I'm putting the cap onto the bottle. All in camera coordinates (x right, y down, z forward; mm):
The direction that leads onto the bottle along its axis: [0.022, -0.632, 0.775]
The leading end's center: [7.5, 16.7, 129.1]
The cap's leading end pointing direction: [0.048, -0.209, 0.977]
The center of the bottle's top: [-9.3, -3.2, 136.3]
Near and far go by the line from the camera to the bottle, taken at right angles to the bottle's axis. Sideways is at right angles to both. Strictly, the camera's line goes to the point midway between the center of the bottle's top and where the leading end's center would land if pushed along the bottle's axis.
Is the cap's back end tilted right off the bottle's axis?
no
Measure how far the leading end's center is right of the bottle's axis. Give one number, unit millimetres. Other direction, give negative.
+18
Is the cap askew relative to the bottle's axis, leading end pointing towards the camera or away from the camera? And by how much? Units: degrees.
away, 27°
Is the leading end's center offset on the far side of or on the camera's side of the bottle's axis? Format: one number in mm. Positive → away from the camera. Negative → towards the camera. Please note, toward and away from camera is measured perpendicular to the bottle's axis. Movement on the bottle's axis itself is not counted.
+10
